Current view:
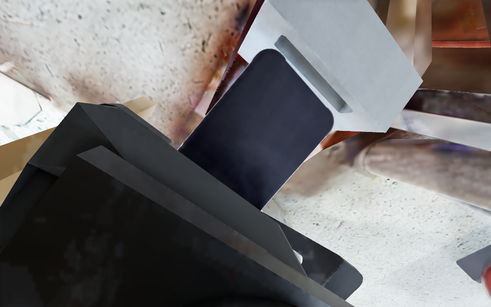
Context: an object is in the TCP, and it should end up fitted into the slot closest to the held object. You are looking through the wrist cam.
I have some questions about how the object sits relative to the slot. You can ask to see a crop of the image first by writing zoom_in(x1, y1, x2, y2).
zoom_in(150, 0, 440, 290)
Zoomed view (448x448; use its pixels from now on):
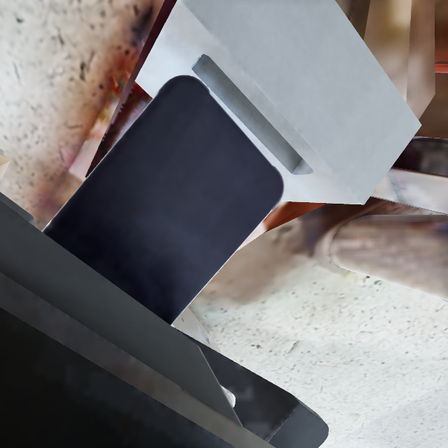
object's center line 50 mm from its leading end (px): (172, 208)
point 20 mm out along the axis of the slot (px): (232, 151)
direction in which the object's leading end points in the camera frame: [0.65, -0.76, -0.04]
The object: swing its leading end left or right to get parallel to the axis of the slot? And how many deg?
left, 4.4°
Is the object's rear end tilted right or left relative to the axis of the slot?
left
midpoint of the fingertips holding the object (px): (99, 294)
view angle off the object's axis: 65.6°
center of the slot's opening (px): (254, 121)
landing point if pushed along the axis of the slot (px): (257, 106)
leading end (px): (239, 130)
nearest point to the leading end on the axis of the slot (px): (238, 144)
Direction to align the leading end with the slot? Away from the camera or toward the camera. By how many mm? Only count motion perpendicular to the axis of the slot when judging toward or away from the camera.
away, 12 mm
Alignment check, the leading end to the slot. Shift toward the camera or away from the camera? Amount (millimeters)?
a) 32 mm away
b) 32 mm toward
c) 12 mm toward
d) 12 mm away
d
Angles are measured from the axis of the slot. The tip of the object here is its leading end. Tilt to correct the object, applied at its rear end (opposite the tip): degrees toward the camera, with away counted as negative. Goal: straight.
3.5°
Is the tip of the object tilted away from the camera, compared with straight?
No
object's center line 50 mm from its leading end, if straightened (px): (178, 213)
